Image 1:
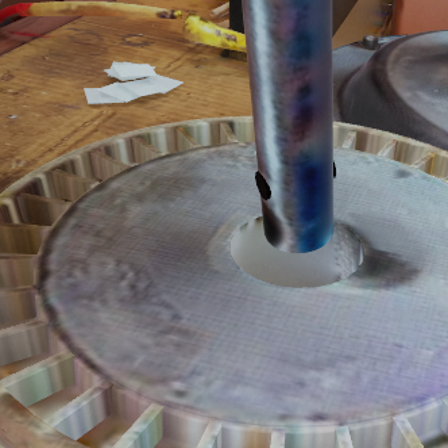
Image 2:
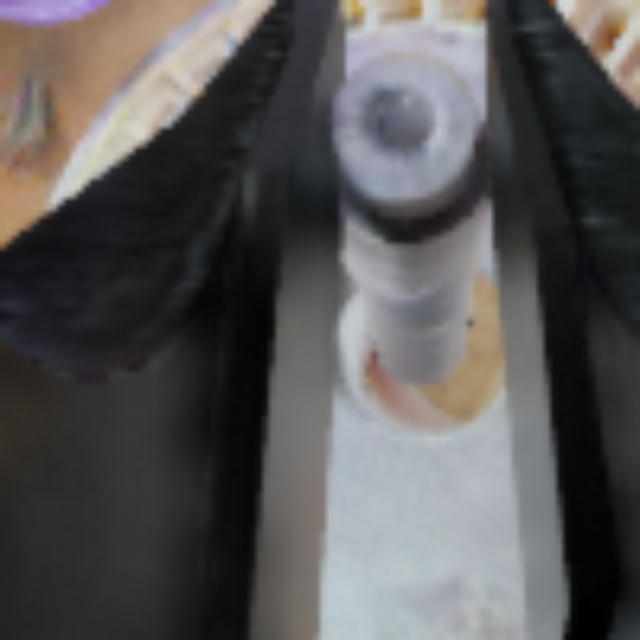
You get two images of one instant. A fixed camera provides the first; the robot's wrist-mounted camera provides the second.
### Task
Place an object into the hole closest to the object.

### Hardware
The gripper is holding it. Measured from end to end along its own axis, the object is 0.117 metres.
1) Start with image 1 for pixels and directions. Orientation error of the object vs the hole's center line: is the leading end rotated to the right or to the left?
Right
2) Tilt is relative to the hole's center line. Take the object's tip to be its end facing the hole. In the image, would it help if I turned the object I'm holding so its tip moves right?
No
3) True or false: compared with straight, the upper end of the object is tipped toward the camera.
True
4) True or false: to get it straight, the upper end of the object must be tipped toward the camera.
False
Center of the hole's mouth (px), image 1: (298, 247)
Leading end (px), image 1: (299, 230)
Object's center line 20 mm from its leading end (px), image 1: (294, 148)
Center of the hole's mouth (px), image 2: (423, 341)
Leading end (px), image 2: (420, 338)
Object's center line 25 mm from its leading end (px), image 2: (418, 309)
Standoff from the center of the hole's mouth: 4.3 mm
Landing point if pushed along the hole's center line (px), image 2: (423, 339)
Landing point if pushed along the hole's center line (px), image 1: (298, 248)
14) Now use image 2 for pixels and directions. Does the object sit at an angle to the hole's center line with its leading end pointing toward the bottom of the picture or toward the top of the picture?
Down
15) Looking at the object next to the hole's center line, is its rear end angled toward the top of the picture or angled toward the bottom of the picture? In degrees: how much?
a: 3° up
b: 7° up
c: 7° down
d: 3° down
b
